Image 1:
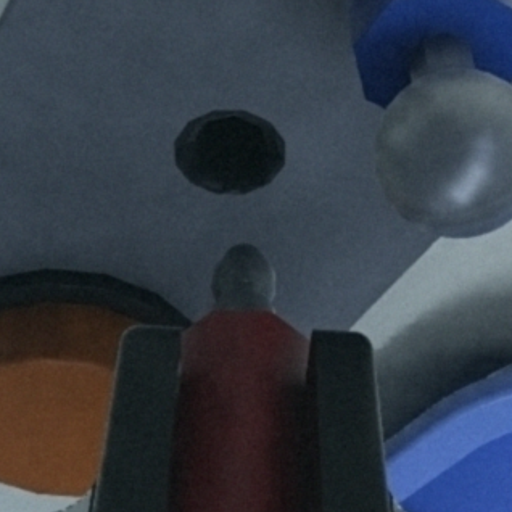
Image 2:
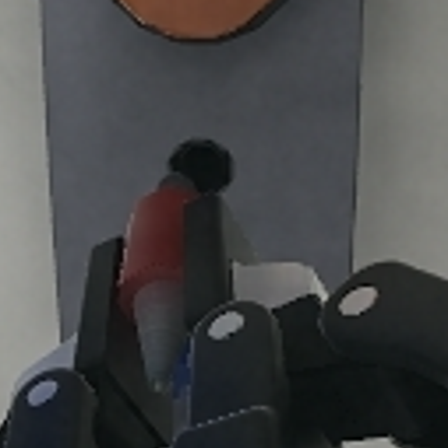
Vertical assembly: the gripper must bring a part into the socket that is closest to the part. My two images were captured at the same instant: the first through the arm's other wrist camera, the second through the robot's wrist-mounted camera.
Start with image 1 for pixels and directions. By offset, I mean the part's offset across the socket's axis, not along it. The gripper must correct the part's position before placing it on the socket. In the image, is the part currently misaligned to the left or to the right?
To the right
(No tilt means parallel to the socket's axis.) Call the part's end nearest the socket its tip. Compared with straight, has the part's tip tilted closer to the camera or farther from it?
Farther from the camera.
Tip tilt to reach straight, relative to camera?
5° toward the camera.
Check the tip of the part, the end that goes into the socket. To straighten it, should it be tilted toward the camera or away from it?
Toward the camera
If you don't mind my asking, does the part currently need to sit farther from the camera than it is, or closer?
closer
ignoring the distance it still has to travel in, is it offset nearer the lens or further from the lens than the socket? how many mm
further from the lens, 4.7 mm
